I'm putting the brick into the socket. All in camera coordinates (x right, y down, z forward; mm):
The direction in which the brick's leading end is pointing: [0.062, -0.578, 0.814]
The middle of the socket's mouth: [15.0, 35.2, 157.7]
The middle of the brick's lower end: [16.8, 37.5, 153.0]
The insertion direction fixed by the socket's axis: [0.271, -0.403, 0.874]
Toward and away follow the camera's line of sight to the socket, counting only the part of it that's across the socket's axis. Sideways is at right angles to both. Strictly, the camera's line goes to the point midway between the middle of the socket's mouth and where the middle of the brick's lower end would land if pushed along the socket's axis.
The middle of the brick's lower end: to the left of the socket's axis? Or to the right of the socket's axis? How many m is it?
Right, 0.0031 m
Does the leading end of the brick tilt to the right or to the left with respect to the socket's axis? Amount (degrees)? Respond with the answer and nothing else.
Left, 14 degrees
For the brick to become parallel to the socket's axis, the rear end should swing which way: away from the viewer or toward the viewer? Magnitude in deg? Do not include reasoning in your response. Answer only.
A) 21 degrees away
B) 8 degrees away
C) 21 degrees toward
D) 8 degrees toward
D
